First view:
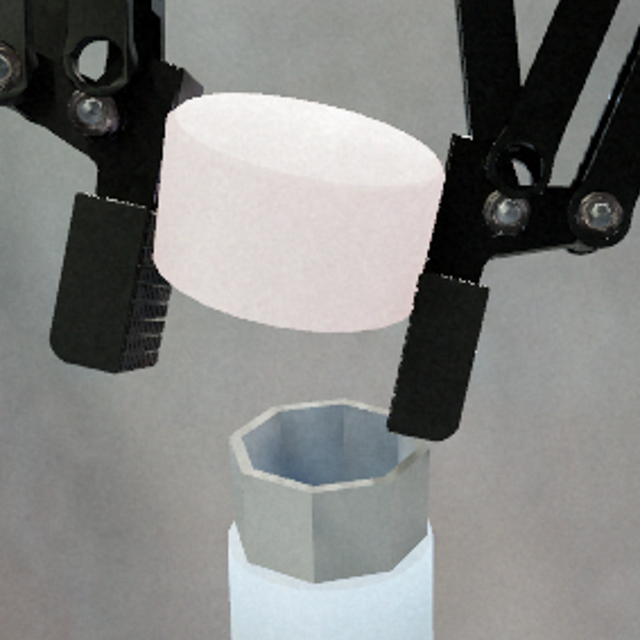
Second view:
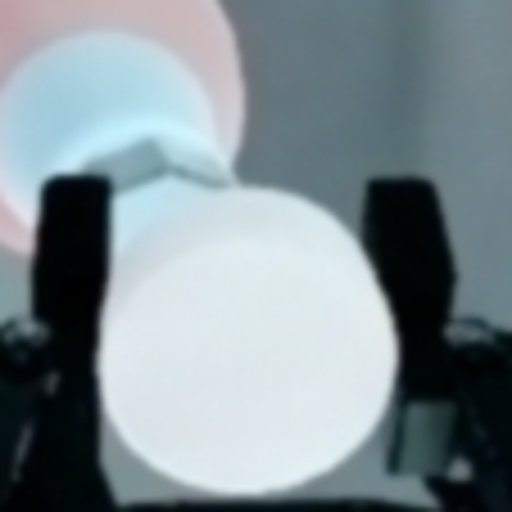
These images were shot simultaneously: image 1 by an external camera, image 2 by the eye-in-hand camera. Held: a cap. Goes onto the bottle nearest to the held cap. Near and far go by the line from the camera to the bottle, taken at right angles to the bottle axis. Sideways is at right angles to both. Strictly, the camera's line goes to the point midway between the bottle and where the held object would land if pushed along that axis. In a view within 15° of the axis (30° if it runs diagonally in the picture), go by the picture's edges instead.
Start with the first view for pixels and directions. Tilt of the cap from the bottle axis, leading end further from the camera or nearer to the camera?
further
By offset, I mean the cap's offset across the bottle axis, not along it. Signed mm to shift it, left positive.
-4.0 mm
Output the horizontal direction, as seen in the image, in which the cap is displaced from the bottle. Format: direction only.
left
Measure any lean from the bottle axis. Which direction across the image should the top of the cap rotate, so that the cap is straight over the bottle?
Left
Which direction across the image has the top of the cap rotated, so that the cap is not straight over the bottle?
Right
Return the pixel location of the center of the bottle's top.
[329, 442]
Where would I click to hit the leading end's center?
[290, 272]
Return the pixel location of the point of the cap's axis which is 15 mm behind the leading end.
[309, 145]
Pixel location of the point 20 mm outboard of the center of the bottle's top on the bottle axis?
[326, 290]
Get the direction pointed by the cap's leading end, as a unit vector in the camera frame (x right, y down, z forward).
[-0.24, 0.85, 0.47]
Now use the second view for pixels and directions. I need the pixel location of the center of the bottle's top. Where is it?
[166, 258]
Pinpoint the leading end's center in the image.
[240, 313]
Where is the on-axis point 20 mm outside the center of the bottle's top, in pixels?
[200, 315]
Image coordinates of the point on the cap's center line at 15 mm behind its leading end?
[248, 364]
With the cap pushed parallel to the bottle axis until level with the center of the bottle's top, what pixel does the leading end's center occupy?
[198, 250]
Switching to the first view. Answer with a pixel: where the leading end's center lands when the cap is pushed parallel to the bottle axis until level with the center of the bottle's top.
[296, 443]
